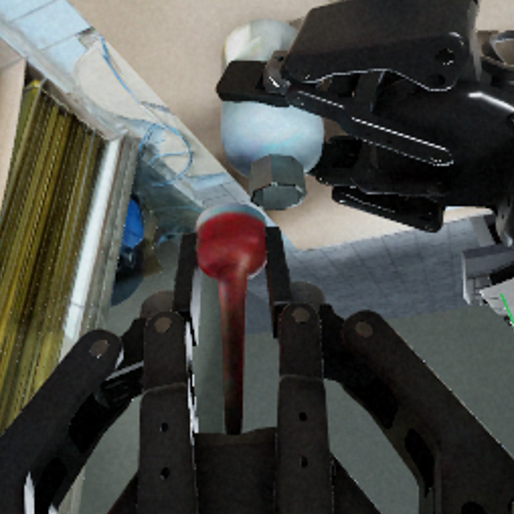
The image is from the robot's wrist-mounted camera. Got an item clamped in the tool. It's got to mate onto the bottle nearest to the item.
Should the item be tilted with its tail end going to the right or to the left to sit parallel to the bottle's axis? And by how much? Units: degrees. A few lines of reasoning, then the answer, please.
Leading end at [231, 225]
50 mm back along its center line: [234, 342]
If it were straight, that would be at [232, 352]
The difference has a component of 3.9 px to the right
At about 2.84 px/mm, that's 3.9 / 2.84 = 1.4 mm
Its tail end leans asin(1.4 / 50) = 2° that way, so its leading end points to the left
Answer: 2° left
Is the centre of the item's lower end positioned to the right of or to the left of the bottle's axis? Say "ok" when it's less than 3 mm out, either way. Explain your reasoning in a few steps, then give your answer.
Leading end at [231, 225], bottle at [277, 197]
Gap along the axis ≈ 10.8 mm
Pushed straight on, it lands at [231, 204]
Its miss has a component of 46.7 px to the left
Scale that way ≈ 2.21 px/mm
Offset = 46.7 / 2.21 = 21.1 mm
Answer: left
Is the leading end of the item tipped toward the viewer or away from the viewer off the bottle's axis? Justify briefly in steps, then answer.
If it were straight, the item would be seen about 64° from end-on
It's seen about 51° from end-on
Its tail end leans 64 - 51 = 13° toward the viewer, so its leading end points away from the viewer
Answer: away
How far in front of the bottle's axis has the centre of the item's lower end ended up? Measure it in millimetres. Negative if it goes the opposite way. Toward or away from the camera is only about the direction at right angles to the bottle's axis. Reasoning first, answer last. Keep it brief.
Leading end at [231, 225], bottle at [277, 197]
Gap along the axis ≈ 10.8 mm
Pushed straight on, it lands at [231, 204]
Its miss has a component of 4.1 px away from the viewer
Scale that way ≈ 1.08 px/mm
Offset = 4.1 / 1.08 = 3.8 mm
Answer: -3.8
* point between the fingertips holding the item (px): [232, 245]
